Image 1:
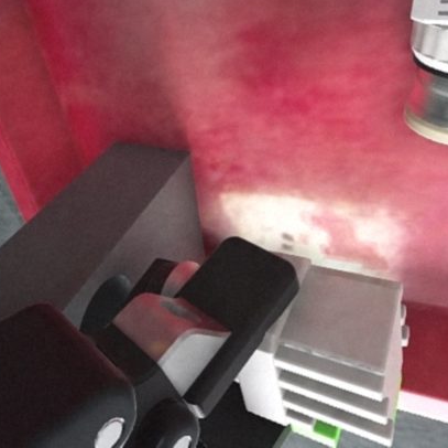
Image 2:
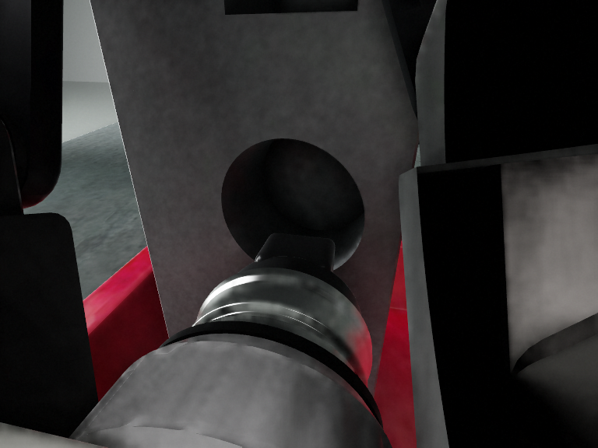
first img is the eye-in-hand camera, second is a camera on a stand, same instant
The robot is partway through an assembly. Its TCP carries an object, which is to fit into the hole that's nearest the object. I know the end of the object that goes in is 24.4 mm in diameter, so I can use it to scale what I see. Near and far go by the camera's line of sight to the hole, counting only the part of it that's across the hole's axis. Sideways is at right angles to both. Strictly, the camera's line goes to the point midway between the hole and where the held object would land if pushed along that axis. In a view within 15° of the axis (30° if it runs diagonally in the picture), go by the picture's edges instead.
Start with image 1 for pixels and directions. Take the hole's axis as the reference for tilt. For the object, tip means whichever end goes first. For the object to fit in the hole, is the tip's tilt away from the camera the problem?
Yes
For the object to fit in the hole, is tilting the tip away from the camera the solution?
No
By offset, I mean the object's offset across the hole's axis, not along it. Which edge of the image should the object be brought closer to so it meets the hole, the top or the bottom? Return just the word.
bottom
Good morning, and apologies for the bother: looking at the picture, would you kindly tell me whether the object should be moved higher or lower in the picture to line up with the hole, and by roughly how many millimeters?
Lower, by 11.2 mm
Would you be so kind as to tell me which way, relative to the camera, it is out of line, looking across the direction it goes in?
Away from the camera
